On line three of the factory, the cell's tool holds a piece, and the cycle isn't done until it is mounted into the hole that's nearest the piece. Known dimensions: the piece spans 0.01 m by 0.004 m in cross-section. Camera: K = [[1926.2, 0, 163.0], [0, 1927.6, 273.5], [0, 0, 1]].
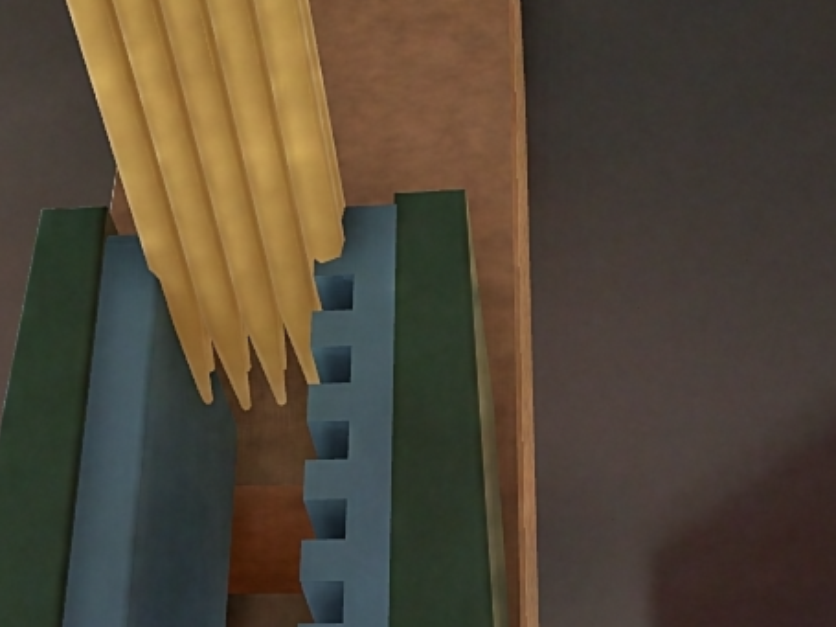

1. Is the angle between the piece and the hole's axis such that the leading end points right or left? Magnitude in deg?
1 degree right

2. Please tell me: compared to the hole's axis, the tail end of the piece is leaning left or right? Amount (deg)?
1 degree left

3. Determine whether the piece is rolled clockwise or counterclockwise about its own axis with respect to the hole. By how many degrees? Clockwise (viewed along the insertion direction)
1 degree counterclockwise

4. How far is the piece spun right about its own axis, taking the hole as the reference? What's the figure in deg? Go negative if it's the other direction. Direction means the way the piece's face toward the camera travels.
1

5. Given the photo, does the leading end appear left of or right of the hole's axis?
right

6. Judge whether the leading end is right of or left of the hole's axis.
right

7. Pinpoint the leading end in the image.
(284, 391)

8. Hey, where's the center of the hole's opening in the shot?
(252, 538)

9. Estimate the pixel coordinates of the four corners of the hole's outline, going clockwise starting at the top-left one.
(149, 487), (366, 483), (362, 593), (136, 594)

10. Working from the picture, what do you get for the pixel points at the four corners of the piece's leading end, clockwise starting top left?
(208, 375), (363, 368), (362, 409), (205, 415)

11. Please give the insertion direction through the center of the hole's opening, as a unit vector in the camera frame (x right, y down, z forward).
[0.18, 0.63, 0.76]

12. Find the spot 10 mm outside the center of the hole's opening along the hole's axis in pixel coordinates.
(227, 446)

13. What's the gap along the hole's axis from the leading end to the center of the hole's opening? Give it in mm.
13.9 mm

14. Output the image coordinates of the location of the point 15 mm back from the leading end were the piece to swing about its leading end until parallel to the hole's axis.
(244, 215)

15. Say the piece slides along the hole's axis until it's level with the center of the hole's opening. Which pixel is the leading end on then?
(314, 524)
